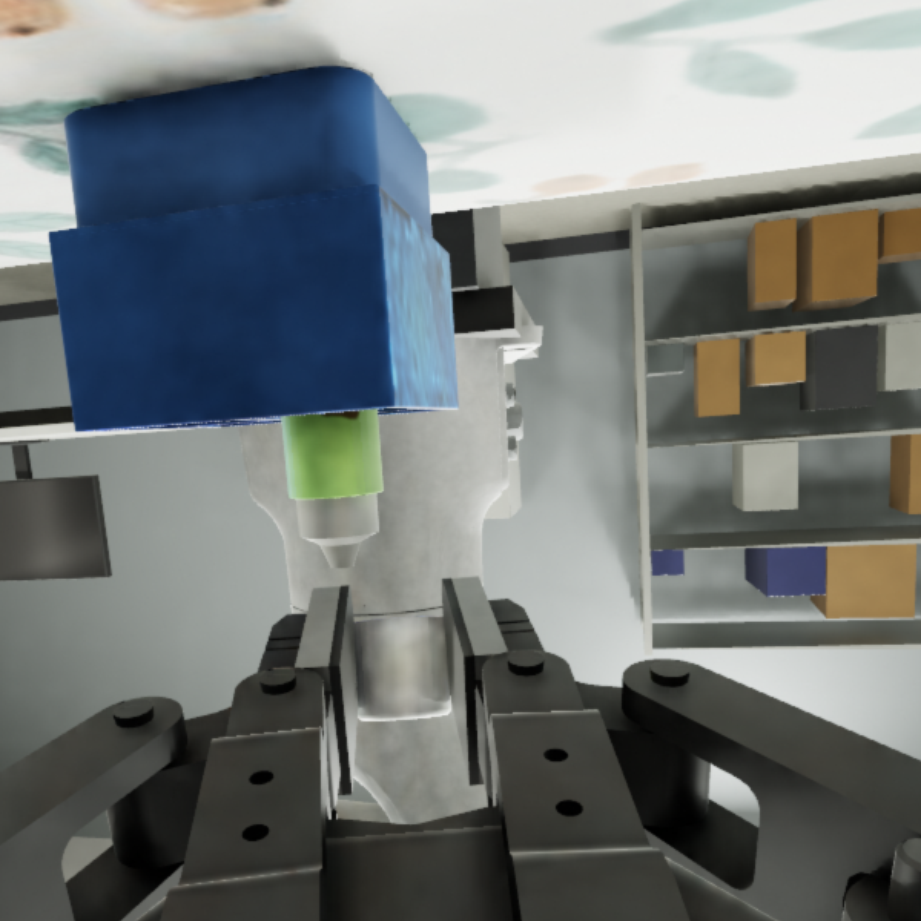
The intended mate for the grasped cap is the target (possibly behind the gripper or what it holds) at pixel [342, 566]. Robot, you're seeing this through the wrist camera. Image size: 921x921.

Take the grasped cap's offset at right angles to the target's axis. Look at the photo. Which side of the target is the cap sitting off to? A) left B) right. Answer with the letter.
B
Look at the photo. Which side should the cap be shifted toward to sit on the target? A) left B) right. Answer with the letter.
A
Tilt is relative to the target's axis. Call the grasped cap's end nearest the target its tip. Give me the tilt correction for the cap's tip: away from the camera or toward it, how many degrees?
Toward the camera, 16°
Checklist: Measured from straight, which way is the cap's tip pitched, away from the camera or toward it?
The tip is pitched 16° away from the camera.
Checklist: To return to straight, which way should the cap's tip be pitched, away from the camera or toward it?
The tip should be pitched 16° toward the camera.
